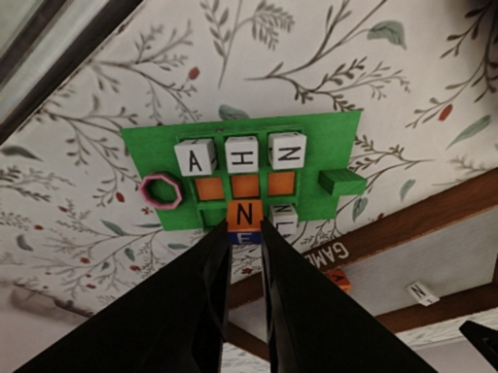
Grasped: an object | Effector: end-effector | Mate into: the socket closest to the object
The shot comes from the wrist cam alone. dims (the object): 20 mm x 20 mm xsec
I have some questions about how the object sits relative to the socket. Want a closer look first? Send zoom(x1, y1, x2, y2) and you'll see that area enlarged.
zoom(160, 150, 270, 260)
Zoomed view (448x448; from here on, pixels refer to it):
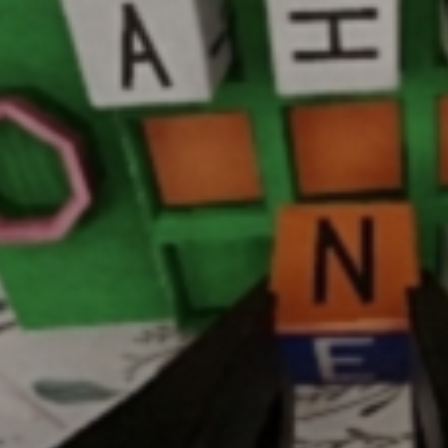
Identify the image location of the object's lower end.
[348, 237]
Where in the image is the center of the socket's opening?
[347, 158]
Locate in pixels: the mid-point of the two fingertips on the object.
[348, 310]
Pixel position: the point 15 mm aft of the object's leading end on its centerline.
[347, 325]
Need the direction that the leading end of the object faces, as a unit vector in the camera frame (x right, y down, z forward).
[0.00, -0.74, 0.67]
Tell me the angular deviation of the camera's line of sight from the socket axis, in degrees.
28°
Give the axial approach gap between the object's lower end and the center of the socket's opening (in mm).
26.3 mm
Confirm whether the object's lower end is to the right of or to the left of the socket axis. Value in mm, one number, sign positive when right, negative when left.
0.0
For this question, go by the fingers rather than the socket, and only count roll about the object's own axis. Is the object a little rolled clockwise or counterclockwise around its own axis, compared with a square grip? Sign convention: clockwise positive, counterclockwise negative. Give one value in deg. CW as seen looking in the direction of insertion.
1
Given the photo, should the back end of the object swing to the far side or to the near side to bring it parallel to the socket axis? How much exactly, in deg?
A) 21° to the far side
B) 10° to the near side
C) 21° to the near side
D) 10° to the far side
C
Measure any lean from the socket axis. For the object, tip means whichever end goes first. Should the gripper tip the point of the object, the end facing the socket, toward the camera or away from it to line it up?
Away from it
